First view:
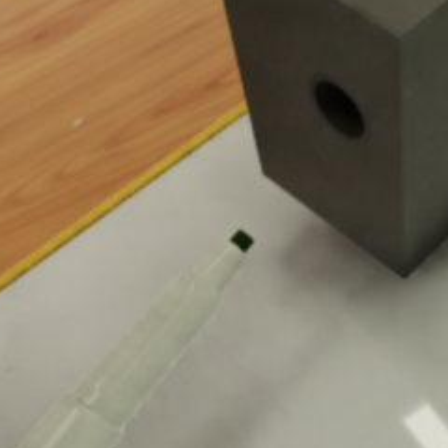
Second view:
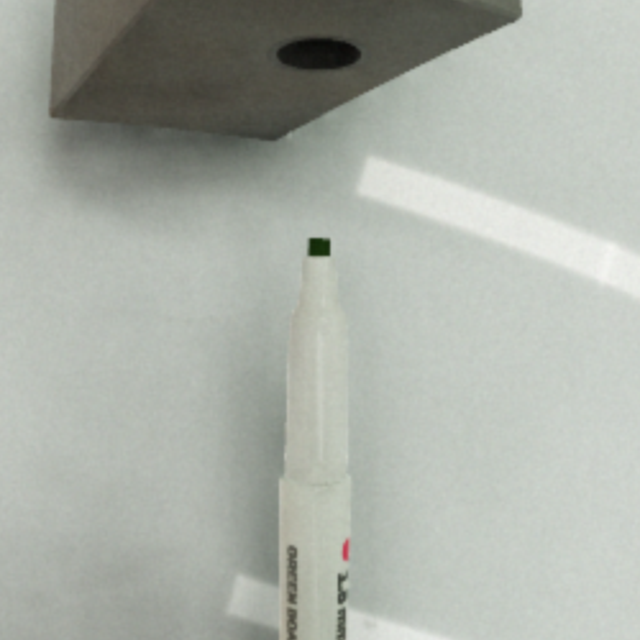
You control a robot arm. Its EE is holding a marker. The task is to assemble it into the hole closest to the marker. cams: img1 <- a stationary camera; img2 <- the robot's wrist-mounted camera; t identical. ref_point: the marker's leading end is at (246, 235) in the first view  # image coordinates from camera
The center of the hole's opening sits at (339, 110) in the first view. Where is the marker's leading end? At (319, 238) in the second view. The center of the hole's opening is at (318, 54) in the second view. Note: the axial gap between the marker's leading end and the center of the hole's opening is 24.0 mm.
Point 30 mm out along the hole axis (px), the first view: (194, 228)
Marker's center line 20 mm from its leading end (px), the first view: (157, 340)
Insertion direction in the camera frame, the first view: [0.64, -0.64, 0.42]
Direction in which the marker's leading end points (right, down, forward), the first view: [0.57, -0.76, 0.29]
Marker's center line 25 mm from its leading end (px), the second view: (316, 422)
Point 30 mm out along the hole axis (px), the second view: (320, 274)
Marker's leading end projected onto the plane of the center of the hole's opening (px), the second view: (318, 72)
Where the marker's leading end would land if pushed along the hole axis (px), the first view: (355, 143)

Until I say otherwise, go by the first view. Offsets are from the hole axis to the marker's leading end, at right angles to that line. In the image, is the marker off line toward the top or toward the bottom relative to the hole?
Toward the bottom

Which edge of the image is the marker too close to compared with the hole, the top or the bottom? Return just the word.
bottom

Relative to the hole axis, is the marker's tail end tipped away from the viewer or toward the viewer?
Away

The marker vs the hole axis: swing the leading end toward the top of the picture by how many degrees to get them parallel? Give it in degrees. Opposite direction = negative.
-9.1

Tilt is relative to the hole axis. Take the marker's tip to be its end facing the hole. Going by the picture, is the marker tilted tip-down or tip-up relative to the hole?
tip-up

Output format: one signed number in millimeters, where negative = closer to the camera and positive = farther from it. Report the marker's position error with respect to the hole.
2.9

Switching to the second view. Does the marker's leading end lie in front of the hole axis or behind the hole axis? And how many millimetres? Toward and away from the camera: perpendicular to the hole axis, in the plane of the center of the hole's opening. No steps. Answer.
Behind, 6.3 mm

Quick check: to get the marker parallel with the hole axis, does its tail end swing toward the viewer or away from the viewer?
Toward

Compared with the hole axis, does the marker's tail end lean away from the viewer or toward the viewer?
Away
